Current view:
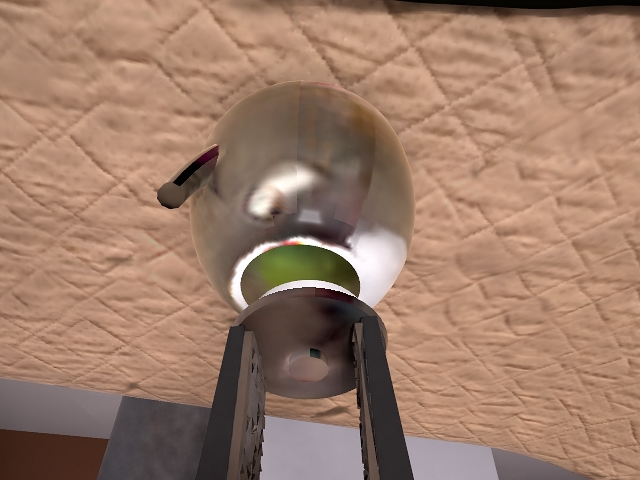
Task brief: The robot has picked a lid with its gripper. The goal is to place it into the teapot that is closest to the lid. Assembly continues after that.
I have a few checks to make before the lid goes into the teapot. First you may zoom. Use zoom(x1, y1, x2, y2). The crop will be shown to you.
zoom(190, 210, 430, 450)
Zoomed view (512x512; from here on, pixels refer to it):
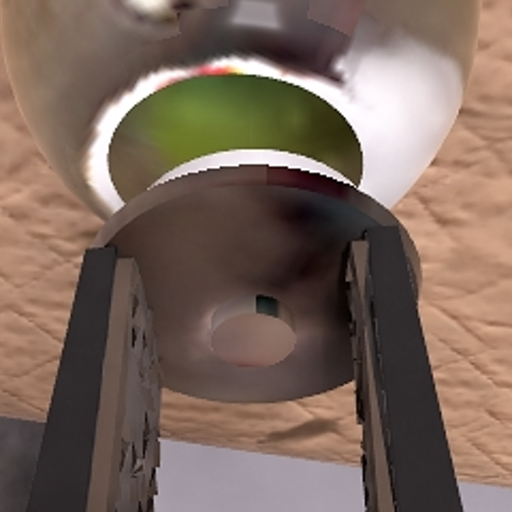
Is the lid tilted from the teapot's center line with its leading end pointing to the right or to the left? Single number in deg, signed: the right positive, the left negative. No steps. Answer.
-1
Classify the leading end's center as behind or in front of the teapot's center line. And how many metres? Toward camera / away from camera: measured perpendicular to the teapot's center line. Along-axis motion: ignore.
0.0034 m in front
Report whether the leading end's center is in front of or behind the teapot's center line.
in front
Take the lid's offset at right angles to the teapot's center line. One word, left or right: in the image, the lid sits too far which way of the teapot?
right
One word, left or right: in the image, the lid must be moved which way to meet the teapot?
left
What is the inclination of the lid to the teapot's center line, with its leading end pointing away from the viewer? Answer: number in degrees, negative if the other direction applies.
4
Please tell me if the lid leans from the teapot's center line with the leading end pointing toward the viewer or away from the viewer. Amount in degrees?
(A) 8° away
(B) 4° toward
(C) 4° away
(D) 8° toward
C
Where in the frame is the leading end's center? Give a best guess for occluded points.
(252,241)
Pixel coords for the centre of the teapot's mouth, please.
(235,167)
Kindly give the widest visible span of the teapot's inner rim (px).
257
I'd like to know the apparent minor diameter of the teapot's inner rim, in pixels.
176
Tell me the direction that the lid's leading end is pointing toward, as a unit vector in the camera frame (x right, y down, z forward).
[-0.02, -0.61, 0.79]
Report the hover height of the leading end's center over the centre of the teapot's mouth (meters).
0.0174
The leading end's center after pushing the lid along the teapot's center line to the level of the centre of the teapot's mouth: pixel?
(254,153)
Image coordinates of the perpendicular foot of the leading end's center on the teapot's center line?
(232,256)
